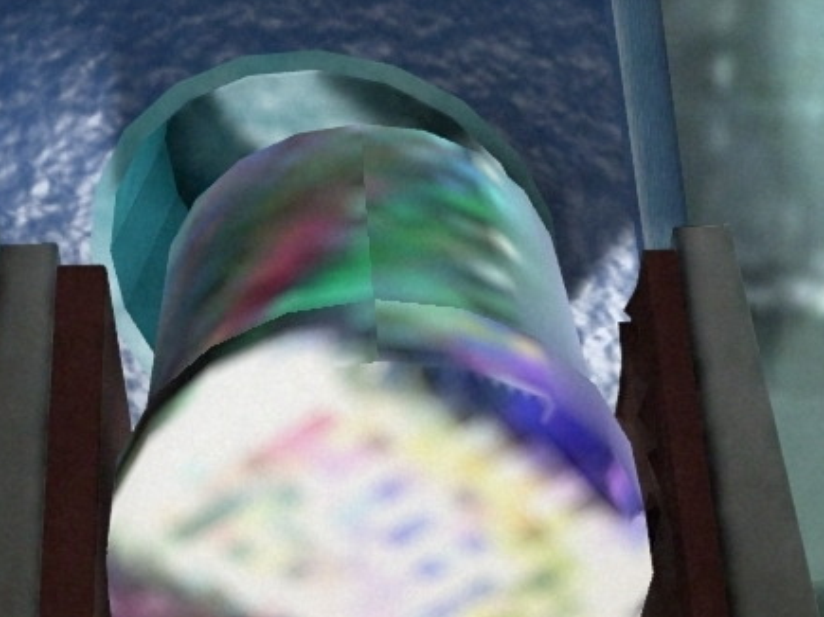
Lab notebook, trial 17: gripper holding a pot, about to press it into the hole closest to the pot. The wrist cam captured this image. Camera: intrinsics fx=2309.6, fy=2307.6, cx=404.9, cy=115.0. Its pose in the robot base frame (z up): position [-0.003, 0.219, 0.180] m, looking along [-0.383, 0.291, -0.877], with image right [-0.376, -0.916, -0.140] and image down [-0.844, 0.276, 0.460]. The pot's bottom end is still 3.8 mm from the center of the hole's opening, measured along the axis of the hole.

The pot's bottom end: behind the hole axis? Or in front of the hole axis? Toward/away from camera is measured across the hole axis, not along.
In front
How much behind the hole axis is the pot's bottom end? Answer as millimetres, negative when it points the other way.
-1.3
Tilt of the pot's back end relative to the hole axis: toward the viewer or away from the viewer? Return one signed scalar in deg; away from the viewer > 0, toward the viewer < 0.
0
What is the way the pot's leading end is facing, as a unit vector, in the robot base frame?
[0.13, 0.15, -0.98]
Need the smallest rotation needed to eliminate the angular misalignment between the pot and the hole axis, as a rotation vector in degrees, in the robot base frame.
[-9, 7, 0]
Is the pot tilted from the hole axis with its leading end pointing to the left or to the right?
Left
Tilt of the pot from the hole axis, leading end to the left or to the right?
Left
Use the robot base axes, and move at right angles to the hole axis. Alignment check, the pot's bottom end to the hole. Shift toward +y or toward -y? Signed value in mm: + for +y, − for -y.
3.3
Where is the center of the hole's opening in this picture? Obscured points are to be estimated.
(322, 265)
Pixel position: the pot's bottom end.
(361, 292)
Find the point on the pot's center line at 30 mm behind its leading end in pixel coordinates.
(379, 582)
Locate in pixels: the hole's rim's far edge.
(270, 433)
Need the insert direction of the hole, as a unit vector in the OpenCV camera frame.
[0.14, -0.46, 0.88]
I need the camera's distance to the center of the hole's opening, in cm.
16.8 cm
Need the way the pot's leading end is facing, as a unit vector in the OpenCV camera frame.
[-0.05, -0.51, 0.86]
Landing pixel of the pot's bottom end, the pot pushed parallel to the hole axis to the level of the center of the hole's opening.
(369, 264)
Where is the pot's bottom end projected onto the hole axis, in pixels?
(313, 292)
